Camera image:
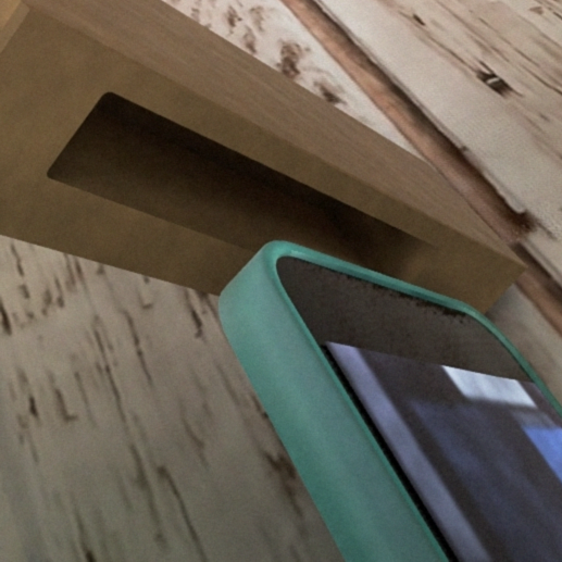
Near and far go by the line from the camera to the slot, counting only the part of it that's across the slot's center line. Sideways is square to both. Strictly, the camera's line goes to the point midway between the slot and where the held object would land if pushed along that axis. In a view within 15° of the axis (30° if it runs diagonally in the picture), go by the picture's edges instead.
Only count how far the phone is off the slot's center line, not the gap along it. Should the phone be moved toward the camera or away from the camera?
toward the camera
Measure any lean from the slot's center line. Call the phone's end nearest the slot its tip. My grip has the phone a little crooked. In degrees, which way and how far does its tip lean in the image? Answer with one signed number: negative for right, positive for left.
-2.6°
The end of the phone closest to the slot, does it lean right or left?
It leans right.
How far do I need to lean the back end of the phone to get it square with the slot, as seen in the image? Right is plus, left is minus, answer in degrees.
2.6°
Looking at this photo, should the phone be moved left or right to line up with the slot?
It should be moved left.
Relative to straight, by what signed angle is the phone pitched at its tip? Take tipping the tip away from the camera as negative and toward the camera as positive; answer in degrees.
+4.7°
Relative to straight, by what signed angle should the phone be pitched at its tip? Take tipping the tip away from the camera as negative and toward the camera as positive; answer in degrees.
-4.7°
